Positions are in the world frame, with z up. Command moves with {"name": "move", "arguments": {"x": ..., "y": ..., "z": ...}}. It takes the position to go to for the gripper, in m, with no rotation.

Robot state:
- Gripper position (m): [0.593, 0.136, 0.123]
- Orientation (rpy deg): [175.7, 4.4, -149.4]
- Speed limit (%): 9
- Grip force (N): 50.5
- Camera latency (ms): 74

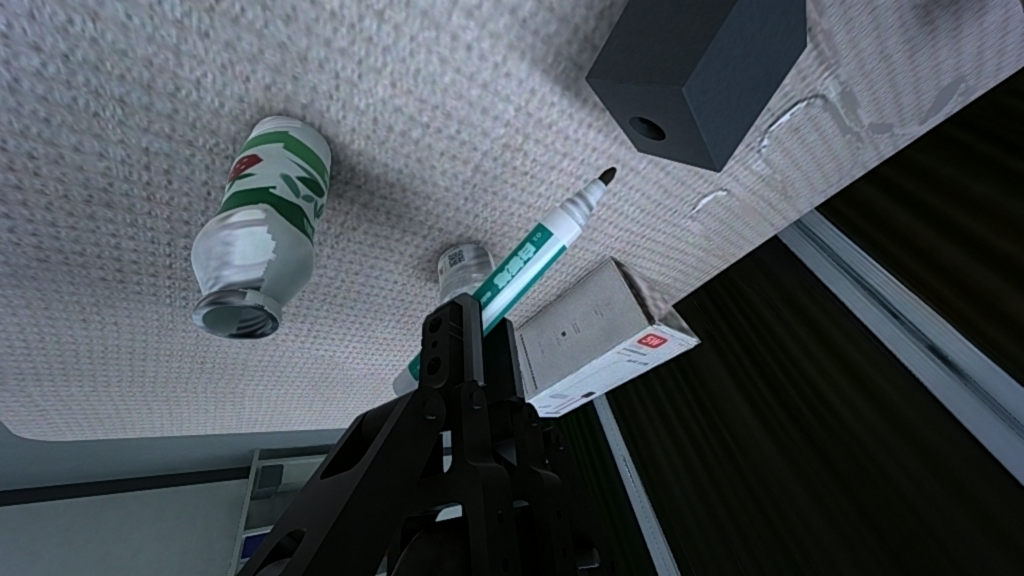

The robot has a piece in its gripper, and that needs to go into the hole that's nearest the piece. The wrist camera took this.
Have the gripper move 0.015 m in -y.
{"name": "move", "arguments": {"x": 0.593, "y": 0.121, "z": 0.123}}

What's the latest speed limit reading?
9%
